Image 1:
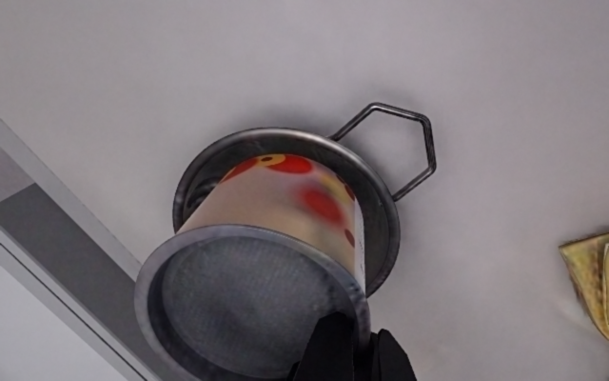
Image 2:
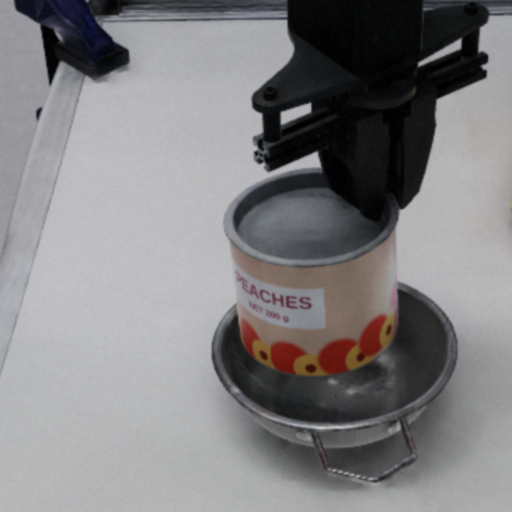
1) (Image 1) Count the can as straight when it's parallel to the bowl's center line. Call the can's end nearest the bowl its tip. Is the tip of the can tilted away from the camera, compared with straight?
Yes
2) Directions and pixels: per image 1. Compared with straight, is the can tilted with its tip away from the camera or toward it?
It's tilted with its tip away from the camera.
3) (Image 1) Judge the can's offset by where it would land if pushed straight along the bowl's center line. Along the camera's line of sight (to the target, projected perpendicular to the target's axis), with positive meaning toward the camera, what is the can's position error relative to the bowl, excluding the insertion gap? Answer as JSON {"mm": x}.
{"mm": 9.1}
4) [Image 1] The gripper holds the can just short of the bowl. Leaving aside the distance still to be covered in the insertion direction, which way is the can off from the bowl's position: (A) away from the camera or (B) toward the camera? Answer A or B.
B
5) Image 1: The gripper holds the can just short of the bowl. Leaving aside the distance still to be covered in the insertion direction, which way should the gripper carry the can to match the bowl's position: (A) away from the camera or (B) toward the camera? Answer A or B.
A
